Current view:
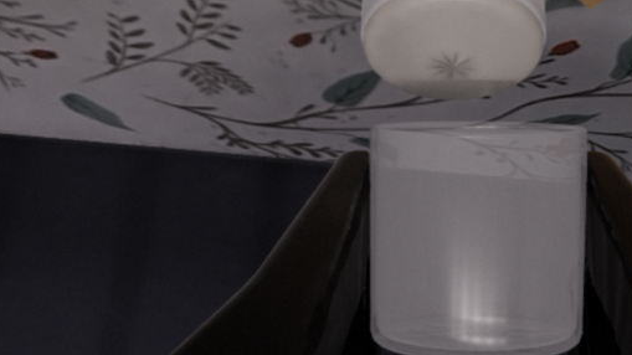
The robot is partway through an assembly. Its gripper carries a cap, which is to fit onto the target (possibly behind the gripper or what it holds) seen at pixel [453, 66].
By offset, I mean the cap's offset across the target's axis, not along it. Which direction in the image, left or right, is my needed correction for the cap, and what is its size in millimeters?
Left, 3 mm
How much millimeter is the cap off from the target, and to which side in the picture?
3 mm to the right
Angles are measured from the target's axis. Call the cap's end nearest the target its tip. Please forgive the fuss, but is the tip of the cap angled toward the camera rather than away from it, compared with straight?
Yes
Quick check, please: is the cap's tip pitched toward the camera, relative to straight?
Yes
